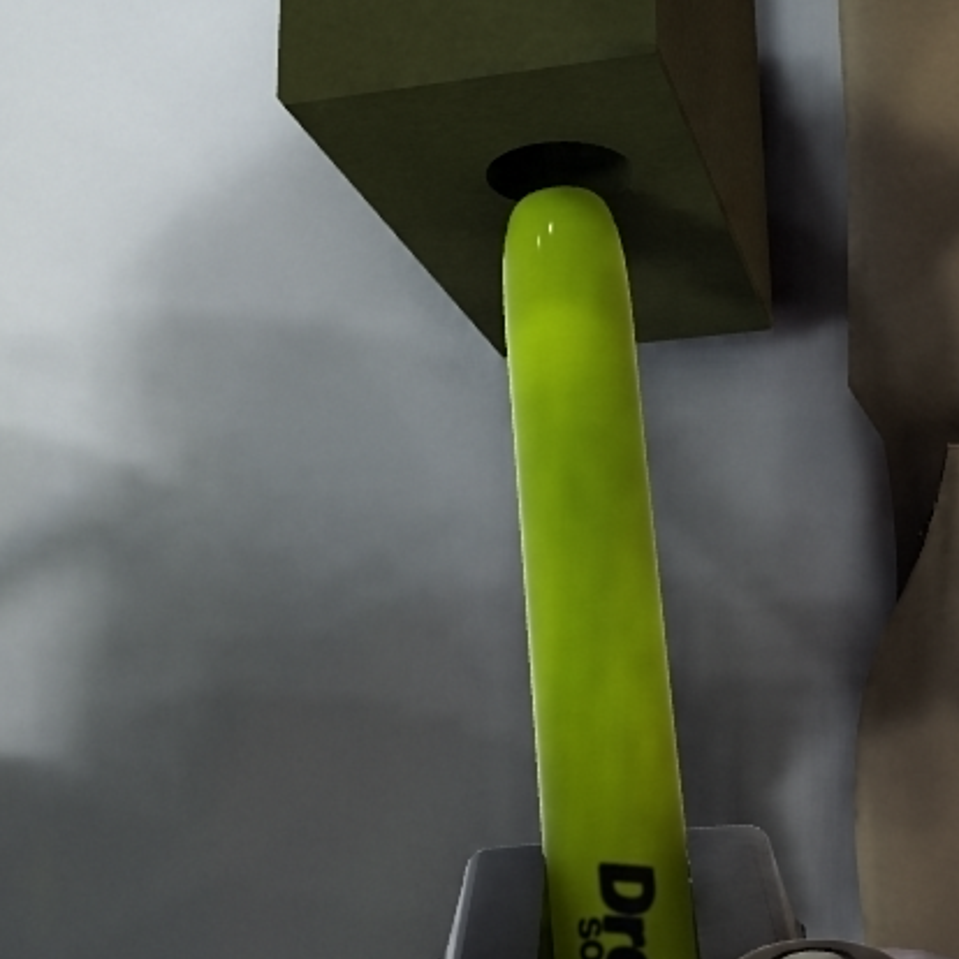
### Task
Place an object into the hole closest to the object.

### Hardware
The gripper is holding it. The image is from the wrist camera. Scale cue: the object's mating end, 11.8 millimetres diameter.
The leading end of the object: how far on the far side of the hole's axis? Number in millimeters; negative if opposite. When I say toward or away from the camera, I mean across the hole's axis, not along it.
2.9
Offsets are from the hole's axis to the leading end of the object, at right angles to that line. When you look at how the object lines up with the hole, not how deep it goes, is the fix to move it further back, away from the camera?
No
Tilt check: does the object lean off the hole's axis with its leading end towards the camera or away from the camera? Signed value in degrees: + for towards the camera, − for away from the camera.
-1
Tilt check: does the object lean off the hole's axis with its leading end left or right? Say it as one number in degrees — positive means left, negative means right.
4
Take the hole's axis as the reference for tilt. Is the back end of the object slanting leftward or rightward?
It slants rightward.
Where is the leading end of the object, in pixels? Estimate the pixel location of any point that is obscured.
(558, 201)
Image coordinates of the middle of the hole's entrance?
(560, 175)
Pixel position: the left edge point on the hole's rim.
(485, 176)
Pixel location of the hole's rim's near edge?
(560, 141)
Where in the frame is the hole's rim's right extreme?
(635, 174)
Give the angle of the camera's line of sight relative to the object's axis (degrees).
65°
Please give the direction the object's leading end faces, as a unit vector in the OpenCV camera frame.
[-0.09, -0.95, 0.31]
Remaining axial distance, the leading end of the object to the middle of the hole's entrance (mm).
1.3 mm
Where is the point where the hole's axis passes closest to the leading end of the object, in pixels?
(560, 188)
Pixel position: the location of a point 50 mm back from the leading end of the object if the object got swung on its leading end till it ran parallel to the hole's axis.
(568, 735)
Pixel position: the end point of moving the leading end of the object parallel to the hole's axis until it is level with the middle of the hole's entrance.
(558, 188)
